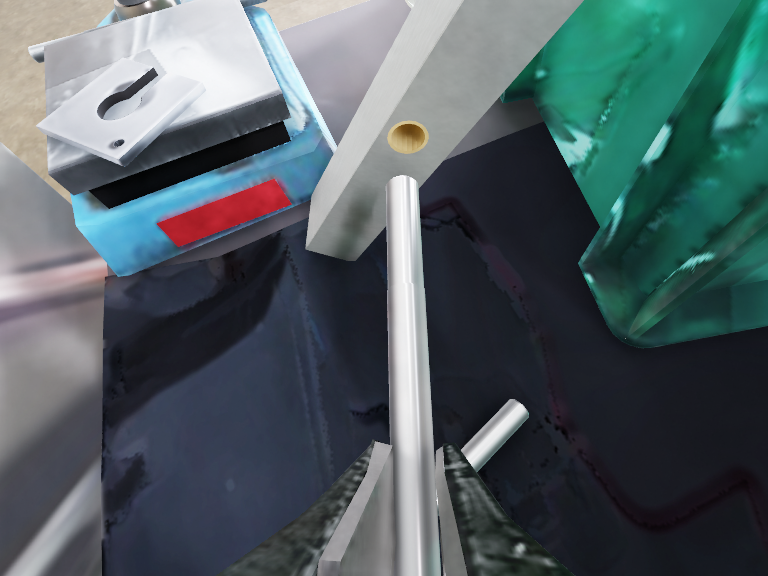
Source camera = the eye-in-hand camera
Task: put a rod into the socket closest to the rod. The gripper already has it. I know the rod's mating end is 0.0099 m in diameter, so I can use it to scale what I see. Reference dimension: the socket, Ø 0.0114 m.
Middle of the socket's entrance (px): (408,137)
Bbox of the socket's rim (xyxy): [391, 123, 424, 150]
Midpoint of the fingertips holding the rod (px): (410,439)
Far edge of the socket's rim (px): (408,151)
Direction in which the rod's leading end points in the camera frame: [-0.01, -0.93, 0.37]
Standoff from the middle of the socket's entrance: 21.8 mm
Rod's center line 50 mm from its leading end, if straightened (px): (405,337)
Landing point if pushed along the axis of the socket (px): (401,134)

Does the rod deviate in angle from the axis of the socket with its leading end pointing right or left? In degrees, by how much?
Left, 1°

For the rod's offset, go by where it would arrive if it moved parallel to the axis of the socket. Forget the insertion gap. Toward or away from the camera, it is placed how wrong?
Too much toward the camera

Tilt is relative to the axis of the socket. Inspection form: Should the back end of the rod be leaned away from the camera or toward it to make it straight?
The back end should be leaned 6° toward the camera.

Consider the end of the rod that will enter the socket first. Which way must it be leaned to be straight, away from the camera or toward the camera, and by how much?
Away from the camera, 6°
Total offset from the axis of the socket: 2.8 mm
